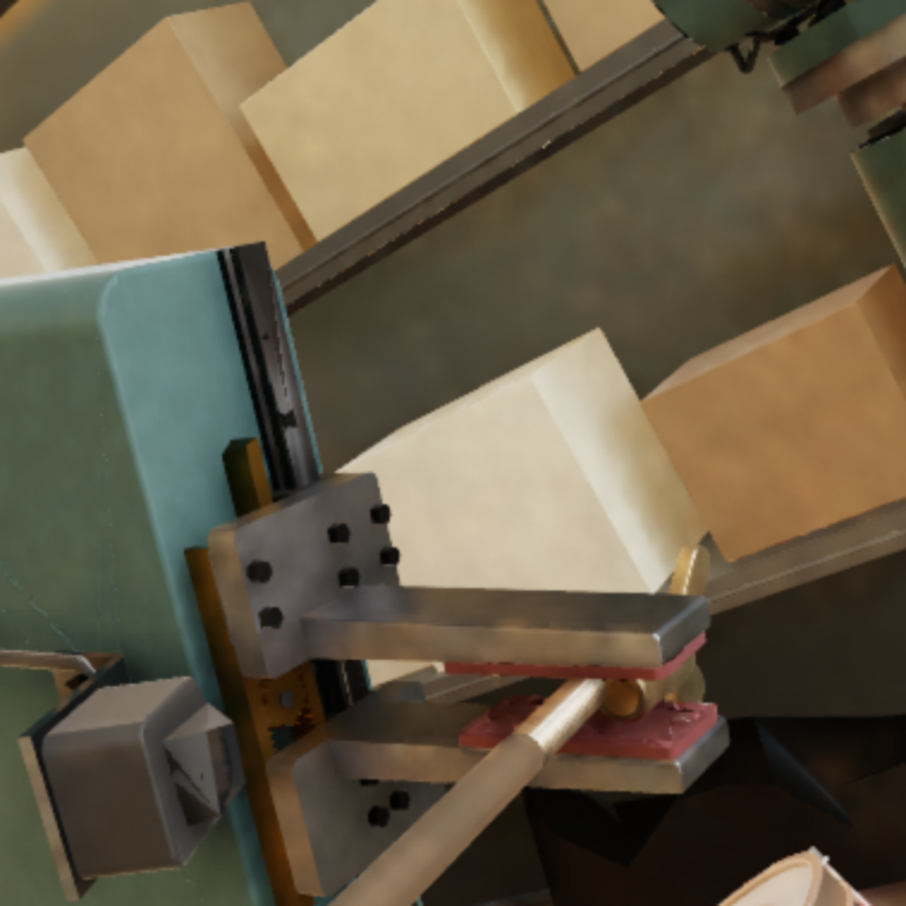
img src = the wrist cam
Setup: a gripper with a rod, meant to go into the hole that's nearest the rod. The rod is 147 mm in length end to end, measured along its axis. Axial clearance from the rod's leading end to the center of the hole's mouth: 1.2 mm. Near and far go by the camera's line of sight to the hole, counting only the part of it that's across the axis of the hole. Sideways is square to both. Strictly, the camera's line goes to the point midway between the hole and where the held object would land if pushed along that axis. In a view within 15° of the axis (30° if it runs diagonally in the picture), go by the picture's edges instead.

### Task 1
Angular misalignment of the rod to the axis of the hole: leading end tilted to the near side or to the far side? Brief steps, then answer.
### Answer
If it were straight, the rod would be seen about 38° from end-on
It's seen about 30° from end-on
Its back end leans 38 - 30 = 8° to the near side, so its leading end points to the far side
Answer: far side
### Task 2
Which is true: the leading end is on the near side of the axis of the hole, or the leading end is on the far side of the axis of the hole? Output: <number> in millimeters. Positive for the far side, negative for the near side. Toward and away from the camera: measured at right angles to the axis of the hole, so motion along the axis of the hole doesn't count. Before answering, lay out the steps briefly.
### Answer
Leading end at [588, 688], hole at [618, 695]
Gap along the axis ≈ 1.2 mm
Pushed straight in, it lands at [592, 685]
Its miss has a component of 13.9 px to the far side
Scale that way ≈ 5.15 px/mm
Offset = 13.9 / 5.15 = 2.7 mm
Answer: +2.7
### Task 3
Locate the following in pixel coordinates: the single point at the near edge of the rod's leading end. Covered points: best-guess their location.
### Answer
[602, 676]
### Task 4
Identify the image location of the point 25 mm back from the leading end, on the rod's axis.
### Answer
[525, 751]
